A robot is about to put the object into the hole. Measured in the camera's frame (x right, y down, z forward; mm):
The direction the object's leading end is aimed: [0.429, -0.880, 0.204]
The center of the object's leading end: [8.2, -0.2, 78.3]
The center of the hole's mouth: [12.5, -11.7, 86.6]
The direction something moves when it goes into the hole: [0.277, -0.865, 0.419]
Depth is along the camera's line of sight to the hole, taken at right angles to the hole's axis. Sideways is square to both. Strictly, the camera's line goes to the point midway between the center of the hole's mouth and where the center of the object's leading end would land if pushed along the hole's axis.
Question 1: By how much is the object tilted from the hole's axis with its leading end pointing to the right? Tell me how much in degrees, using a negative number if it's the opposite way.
9
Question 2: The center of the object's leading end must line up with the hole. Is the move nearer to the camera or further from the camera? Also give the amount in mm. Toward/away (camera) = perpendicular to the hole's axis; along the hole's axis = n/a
2.5 mm further
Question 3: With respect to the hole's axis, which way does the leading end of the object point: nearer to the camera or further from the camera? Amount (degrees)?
12° nearer
